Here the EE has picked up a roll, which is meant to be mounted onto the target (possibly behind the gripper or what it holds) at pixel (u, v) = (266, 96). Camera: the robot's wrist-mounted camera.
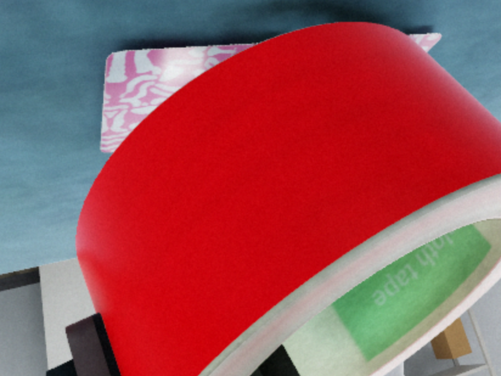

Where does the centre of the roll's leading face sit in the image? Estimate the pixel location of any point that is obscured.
(276, 181)

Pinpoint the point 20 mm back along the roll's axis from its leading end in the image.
(315, 242)

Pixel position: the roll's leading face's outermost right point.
(430, 94)

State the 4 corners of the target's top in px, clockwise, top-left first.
(106, 54), (445, 33), (358, 120), (101, 153)

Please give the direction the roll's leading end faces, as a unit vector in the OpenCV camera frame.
[-0.50, -0.65, 0.56]

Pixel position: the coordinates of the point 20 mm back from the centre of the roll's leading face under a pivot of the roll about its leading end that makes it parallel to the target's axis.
(295, 257)

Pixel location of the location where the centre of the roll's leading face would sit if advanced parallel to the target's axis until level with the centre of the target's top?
(253, 95)

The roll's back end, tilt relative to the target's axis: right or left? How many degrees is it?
16 degrees right

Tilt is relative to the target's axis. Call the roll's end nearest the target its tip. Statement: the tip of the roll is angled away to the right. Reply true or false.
false

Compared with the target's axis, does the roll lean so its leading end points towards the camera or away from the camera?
away

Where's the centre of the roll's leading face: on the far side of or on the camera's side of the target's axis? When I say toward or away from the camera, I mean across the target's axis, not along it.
camera's side

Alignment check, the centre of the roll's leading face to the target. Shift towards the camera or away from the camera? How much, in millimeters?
3.0 mm away
